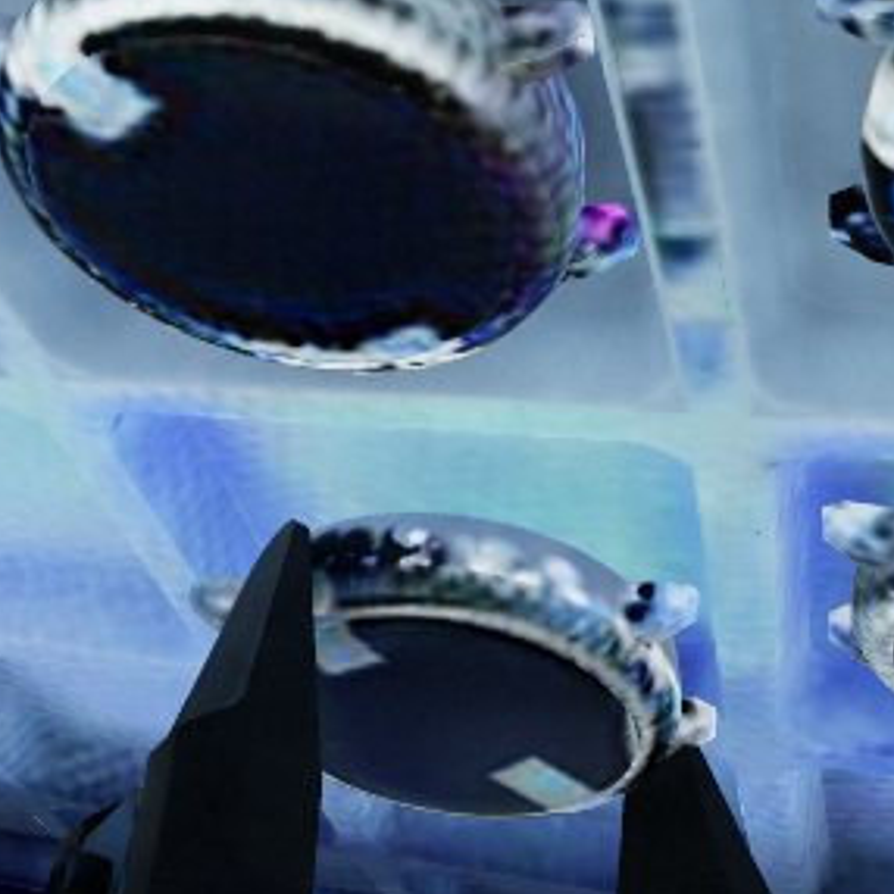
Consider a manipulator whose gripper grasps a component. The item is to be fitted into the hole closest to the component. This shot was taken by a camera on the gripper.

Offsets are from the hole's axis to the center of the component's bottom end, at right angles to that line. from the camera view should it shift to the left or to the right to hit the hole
to the left
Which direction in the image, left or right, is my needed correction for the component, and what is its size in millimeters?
Left, 3 mm
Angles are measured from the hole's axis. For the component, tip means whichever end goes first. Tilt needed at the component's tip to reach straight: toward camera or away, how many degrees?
Toward, 8°
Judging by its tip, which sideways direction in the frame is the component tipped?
Left
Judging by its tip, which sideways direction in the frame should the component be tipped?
Right
